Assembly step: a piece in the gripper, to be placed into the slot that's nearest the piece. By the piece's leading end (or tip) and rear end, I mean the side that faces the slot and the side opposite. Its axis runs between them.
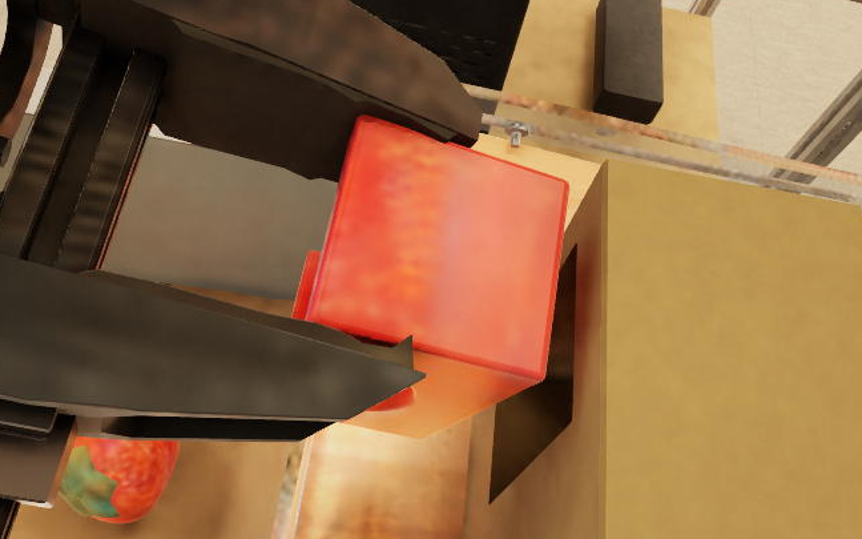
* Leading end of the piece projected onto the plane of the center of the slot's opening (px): (550, 342)
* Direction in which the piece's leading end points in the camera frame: [0.93, 0.25, 0.28]
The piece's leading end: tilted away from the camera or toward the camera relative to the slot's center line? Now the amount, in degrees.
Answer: 8 degrees away
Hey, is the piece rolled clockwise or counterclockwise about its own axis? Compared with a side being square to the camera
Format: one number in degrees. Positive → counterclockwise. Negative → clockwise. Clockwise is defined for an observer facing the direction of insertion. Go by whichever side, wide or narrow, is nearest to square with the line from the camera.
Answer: +19
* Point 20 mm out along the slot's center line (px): (418, 377)
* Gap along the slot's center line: 11 mm
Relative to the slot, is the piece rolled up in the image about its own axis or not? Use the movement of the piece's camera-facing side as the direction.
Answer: No
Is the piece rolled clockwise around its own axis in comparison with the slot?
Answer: Yes
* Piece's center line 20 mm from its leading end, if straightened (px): (364, 314)
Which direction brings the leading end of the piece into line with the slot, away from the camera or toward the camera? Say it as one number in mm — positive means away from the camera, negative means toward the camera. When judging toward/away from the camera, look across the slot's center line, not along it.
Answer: +14
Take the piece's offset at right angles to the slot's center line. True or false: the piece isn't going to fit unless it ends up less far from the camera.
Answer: False
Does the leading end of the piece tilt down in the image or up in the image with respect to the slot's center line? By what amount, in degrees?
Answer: 5 degrees down
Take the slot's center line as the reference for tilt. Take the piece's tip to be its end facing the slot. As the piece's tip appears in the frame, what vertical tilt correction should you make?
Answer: Tip tilted up
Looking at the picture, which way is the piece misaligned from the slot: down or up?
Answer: Up
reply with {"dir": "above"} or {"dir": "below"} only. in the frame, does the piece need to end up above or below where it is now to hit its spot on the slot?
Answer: {"dir": "below"}
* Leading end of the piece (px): (486, 332)
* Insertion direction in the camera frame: [0.98, 0.15, 0.16]
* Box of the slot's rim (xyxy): [488, 240, 577, 506]
